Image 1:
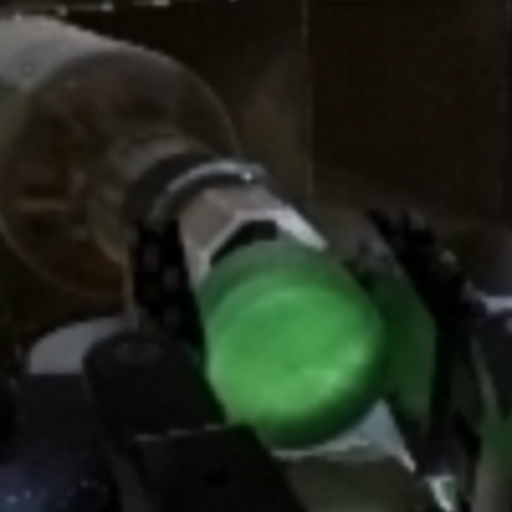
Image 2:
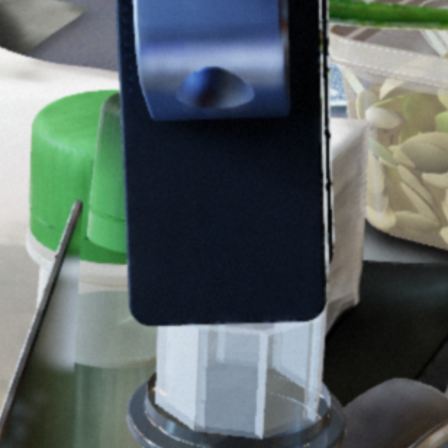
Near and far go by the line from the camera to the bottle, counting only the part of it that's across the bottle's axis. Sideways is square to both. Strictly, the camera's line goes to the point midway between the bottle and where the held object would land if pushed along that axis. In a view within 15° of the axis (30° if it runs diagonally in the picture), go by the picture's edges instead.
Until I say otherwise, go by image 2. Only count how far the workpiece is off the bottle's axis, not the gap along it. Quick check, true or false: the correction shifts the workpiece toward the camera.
True

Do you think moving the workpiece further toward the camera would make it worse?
No

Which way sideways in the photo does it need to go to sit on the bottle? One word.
right

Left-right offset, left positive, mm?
6 mm

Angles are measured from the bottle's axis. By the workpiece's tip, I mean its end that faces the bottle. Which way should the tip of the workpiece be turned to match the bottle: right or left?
Right

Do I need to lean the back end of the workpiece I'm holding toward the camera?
Yes.

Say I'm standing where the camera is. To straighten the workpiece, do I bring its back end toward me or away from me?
Toward

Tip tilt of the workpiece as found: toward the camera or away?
As found, the tip is tilted 15° toward the camera.
